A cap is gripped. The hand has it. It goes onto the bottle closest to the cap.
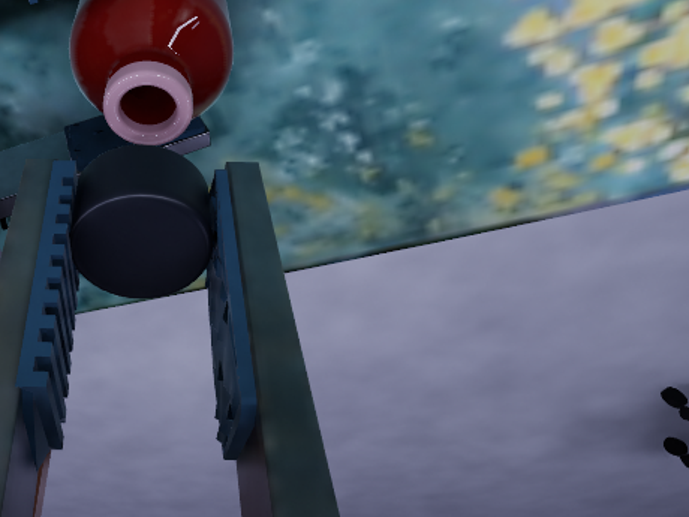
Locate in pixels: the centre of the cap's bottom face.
(141, 199)

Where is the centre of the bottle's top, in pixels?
(147, 112)

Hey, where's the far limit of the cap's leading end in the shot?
(138, 249)

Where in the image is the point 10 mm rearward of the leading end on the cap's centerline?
(140, 235)

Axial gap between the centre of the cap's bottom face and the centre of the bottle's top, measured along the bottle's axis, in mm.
32.7 mm

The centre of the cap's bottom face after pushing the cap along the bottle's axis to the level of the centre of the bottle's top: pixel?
(147, 101)

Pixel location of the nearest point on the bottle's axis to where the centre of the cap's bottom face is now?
(141, 211)

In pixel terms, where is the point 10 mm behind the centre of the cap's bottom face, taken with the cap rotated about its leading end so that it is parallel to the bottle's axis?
(139, 239)

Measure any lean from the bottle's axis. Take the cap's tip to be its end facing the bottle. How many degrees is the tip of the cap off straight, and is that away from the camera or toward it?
6°, away from the camera

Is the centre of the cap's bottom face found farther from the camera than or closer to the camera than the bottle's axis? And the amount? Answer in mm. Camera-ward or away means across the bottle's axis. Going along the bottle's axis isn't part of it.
3.1 mm closer

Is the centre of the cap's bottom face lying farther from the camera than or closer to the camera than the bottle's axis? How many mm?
3.1 mm closer
